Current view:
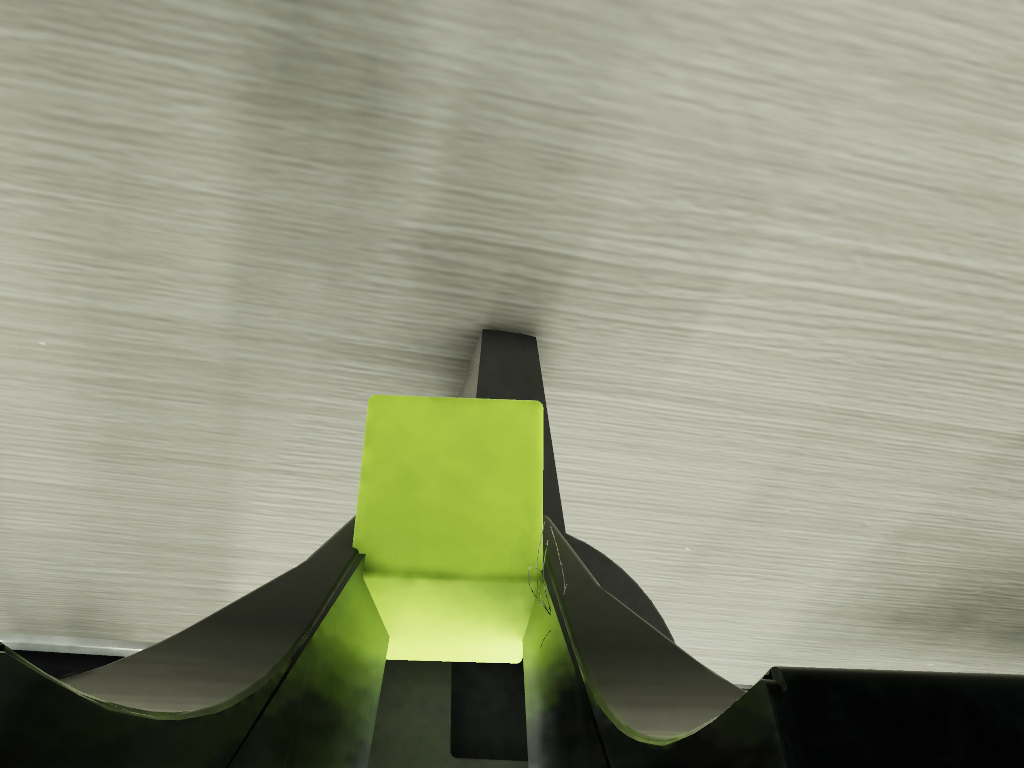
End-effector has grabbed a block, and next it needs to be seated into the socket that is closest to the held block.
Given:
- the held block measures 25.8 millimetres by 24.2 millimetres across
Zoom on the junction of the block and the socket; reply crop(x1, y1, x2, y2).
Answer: crop(70, 188, 650, 768)
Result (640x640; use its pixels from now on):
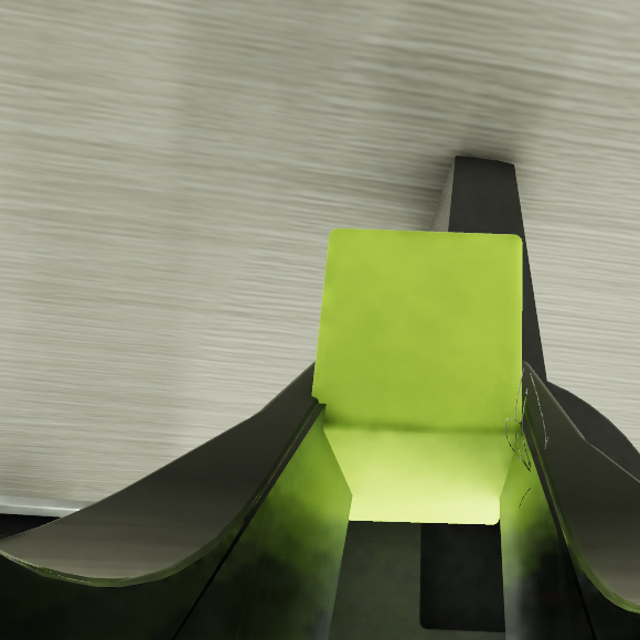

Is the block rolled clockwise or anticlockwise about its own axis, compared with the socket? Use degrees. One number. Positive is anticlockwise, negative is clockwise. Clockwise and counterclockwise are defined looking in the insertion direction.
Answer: -1

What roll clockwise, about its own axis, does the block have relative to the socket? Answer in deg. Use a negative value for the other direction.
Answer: 1

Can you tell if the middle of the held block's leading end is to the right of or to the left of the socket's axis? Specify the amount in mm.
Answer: Left, 20.0 mm

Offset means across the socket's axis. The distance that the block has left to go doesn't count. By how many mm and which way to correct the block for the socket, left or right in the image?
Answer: 20.0 mm right

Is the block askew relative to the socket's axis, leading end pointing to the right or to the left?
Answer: Right

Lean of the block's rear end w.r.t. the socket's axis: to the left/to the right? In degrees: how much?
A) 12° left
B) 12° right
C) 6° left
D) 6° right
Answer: A

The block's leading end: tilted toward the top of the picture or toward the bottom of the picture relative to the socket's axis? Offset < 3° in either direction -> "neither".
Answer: Up

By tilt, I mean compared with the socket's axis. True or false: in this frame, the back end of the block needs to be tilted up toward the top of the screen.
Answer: True

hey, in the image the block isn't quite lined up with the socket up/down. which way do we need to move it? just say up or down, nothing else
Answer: down

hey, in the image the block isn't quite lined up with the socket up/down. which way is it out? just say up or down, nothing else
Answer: up
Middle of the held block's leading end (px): (425, 442)
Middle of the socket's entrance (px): (497, 545)
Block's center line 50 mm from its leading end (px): (420, 326)
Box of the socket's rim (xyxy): [419, 461, 578, 635]
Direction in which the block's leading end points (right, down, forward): [-0.04, 0.48, 0.88]
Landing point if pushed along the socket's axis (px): (393, 506)
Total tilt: 15°
